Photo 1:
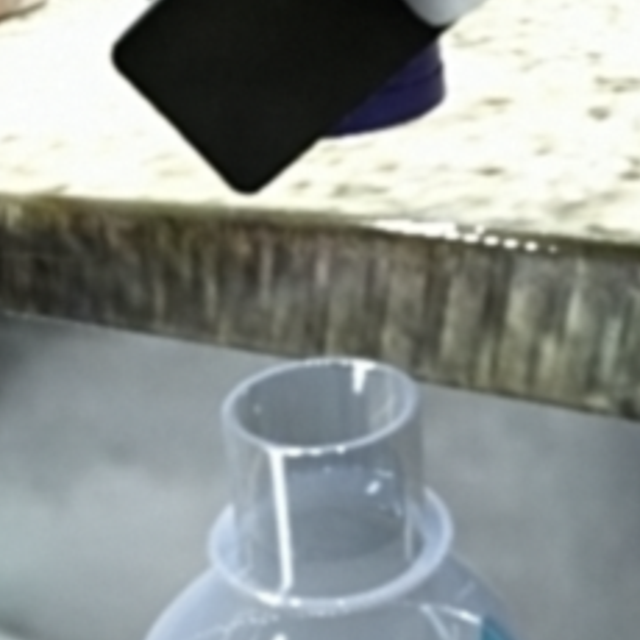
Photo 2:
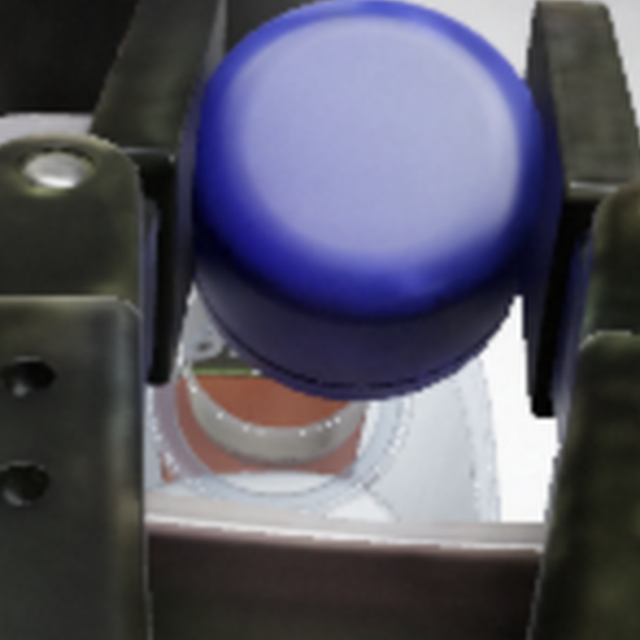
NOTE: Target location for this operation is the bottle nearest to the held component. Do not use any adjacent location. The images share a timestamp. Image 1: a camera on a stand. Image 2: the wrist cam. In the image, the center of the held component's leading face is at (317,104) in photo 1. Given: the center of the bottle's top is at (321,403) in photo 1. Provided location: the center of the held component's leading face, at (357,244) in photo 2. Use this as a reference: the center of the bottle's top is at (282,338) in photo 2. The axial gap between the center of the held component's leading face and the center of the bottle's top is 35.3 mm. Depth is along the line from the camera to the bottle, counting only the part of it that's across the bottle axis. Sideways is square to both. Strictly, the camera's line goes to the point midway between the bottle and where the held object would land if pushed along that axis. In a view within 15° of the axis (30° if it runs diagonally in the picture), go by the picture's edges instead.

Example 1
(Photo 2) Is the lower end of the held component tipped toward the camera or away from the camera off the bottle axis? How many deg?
1 degree away
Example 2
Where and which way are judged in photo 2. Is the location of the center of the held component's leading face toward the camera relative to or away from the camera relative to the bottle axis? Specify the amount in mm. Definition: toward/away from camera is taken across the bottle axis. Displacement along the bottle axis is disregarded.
3.5 mm toward
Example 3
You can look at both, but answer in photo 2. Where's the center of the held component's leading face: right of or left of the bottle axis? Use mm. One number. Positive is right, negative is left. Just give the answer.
6.5
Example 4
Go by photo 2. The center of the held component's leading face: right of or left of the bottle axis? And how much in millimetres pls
6.5 mm right
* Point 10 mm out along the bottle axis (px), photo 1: (314,328)
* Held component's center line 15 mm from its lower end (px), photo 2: (364,175)
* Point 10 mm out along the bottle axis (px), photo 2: (284,305)
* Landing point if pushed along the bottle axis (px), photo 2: (336,373)
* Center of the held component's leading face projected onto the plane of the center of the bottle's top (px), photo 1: (348,377)
